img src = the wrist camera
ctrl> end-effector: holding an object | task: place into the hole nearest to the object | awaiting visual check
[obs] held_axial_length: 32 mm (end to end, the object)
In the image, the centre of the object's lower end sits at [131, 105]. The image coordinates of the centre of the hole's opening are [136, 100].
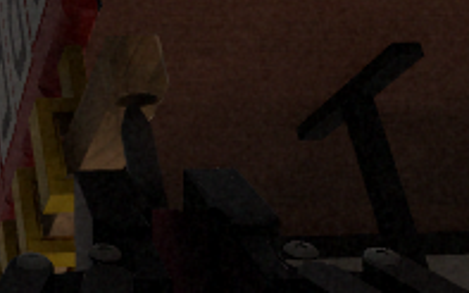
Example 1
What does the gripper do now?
Tilt the object's tail end 5° away from the camera, pivoting on its leading end. Move the object 0.9 mm right. Then push it straight in.
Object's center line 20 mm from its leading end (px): [155, 228]
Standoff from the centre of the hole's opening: 0.9 mm
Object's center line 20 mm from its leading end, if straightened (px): [157, 231]
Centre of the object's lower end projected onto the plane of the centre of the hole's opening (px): [130, 100]
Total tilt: 5°
